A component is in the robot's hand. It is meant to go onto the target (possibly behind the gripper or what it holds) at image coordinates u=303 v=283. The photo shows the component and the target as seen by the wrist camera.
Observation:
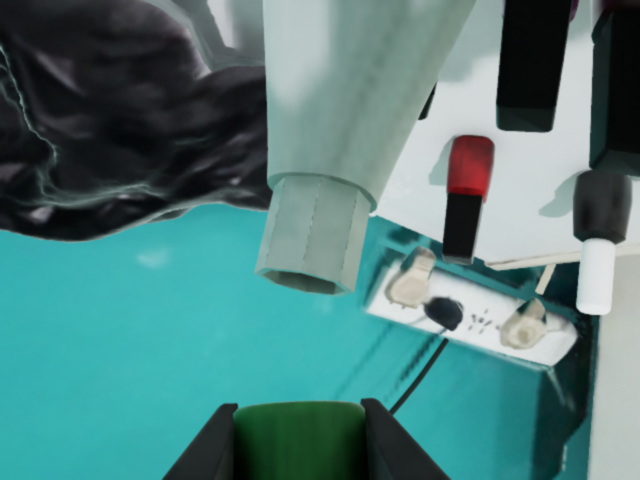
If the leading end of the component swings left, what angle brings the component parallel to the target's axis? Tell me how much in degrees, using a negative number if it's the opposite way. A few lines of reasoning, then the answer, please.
Leading end at [298, 406]
10 mm back along its center line: [300, 468]
If it were straight, that would be at [286, 466]
The difference has a component of 14.1 px right
At about 5.98 px/mm, that's 14.1 / 5.98 = 2.4 mm
Its back end leans asin(2.4 / 10) = 14° that way, so its leading end points left
Answer: -14

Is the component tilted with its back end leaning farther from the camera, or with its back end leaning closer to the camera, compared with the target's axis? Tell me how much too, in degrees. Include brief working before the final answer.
If it were straight, the component would be seen about 89° from end-on
It's seen about 85° from end-on
Its back end leans 89 - 85 = 4° closer to the camera, so its leading end points farther from the camera
Answer: Closer, 4°

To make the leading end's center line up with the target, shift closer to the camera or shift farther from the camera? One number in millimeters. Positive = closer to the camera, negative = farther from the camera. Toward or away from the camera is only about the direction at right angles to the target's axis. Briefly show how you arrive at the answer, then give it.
Leading end at [298, 406], target at [303, 283]
Gap along the axis ≈ 20.7 mm
Pushed straight on, it lands at [322, 290]
Its miss has a component of 3.2 px farther from the camera
Scale that way ≈ 1.11 px/mm
Offset = 3.2 / 1.11 = 2.9 mm
Answer: 2.9
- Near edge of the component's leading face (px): [299, 399]
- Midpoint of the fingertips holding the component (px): [299, 427]
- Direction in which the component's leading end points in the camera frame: [-0.04, -0.94, 0.34]
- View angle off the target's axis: 78°
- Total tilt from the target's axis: 14°
